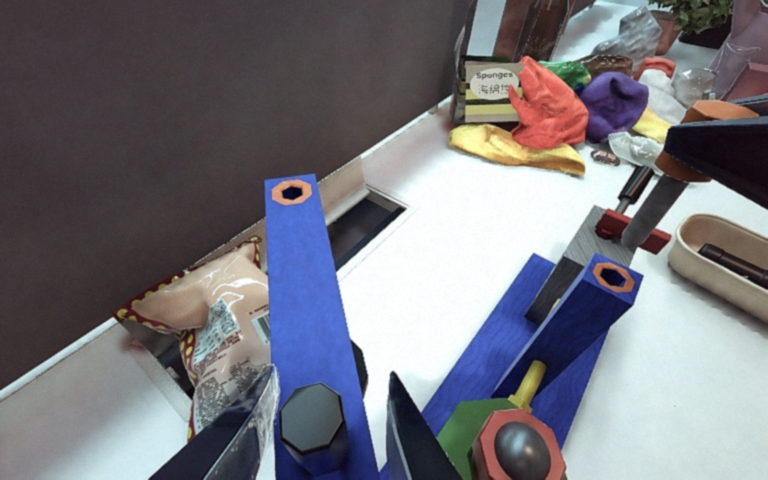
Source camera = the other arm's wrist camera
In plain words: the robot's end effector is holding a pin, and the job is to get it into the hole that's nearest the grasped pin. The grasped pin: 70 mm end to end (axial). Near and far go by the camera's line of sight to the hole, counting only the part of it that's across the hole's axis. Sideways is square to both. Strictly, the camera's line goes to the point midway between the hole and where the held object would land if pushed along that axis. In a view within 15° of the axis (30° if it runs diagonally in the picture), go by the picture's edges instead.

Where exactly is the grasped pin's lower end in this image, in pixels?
(627, 244)
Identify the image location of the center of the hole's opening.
(613, 276)
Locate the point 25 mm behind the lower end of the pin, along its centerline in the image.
(655, 206)
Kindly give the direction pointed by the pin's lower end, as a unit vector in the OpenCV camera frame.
[0.00, 0.72, 0.70]
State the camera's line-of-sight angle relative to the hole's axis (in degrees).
50
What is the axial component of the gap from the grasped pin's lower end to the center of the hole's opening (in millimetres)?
21
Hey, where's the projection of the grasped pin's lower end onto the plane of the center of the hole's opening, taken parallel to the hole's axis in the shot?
(606, 269)
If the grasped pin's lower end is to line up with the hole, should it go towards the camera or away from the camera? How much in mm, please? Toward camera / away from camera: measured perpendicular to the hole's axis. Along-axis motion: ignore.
2 mm towards
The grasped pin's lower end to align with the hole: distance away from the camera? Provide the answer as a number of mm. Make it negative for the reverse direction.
-2
